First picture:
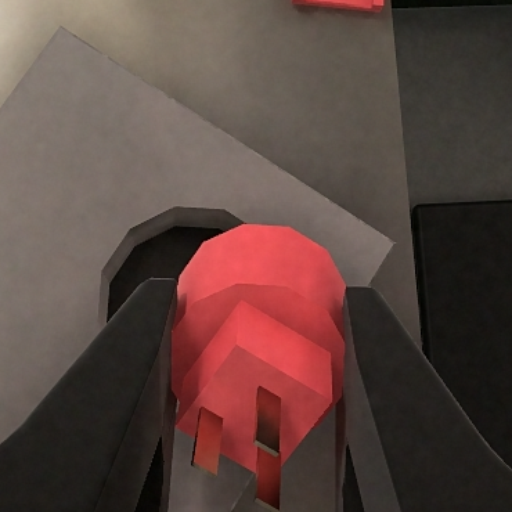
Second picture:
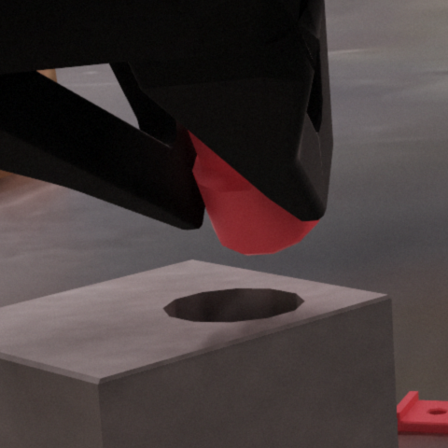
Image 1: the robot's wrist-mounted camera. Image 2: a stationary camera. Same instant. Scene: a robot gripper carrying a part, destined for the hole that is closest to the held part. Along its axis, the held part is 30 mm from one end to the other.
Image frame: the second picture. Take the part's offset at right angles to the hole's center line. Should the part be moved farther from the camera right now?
Yes
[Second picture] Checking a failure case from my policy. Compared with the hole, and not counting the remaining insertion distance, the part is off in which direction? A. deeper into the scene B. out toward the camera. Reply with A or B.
B
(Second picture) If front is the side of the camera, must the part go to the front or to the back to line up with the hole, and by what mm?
To the back, 2.2 mm.
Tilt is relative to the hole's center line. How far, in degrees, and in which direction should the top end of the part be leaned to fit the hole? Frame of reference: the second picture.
13° to the right
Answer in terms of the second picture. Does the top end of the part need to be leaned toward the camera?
No
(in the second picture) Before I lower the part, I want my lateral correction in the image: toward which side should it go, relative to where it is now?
The left.
